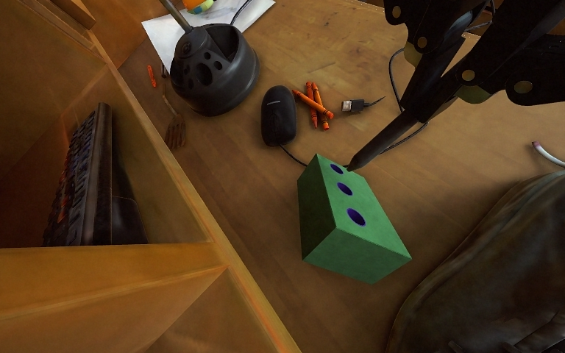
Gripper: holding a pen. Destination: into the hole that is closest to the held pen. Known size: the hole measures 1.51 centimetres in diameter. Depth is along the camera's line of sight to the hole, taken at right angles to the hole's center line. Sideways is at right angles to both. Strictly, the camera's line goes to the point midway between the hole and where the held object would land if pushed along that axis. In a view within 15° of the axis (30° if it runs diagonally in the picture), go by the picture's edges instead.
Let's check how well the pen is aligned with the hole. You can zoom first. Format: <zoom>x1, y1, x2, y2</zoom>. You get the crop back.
<zoom>300, 110, 400, 210</zoom>
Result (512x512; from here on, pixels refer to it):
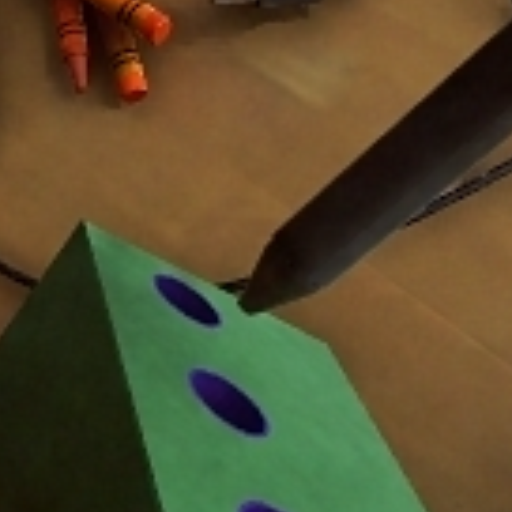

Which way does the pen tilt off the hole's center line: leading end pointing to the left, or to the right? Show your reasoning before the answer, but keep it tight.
Leading end at (242, 310)
30 mm back along its center line: (392, 181)
If it were straight, that would be at (368, 162)
The difference has a component of 30.0 px to the right
At about 6.88 px/mm, that's 30.0 / 6.88 = 4.4 mm
Its rear end leans asin(4.4 / 30) = 8° that way, so its leading end points to the left
=> Left

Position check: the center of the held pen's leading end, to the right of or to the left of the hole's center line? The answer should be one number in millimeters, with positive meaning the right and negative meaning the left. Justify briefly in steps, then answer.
Leading end at (242, 310), hole at (229, 402)
Gap along the axis ≈ 15.9 mm
Pushed straight in, it lands at (184, 378)
Its miss has a component of 49.5 px to the left
Scale that way ≈ 5.89 px/mm
Offset = 49.5 / 5.89 = 8.4 mm
=> -8.4

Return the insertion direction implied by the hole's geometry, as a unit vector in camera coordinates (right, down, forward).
[-0.46, 0.73, 0.50]

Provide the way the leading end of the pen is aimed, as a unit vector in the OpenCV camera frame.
[-0.57, 0.63, 0.52]

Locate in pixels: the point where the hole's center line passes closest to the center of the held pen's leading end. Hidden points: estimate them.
(288, 336)
